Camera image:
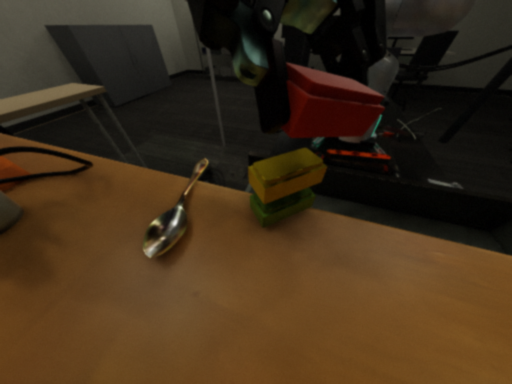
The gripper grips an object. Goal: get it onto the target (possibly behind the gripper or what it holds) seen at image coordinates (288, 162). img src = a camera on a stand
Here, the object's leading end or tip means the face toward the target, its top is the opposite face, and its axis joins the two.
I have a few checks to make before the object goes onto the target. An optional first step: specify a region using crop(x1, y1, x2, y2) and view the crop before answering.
crop(250, 70, 430, 250)
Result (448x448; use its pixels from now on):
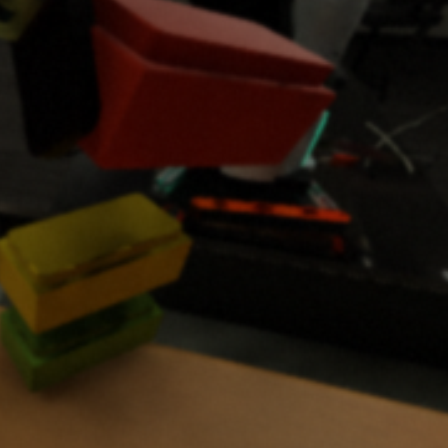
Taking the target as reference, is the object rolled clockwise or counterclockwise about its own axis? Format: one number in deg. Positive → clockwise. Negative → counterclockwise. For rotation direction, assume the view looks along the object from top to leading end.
0
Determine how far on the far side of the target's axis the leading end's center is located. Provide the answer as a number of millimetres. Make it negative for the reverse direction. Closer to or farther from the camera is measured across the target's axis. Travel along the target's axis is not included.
-8.6
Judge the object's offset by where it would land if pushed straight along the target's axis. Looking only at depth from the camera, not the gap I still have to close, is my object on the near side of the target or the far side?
It's on the near side.
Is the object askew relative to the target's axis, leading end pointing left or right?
left
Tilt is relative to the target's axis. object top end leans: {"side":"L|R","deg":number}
{"side":"R","deg":15}
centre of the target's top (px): (95, 229)
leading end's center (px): (162, 132)
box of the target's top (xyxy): [3, 191, 187, 278]
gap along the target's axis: 38.9 mm
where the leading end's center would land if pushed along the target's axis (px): (131, 250)
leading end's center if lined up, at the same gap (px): (115, 114)
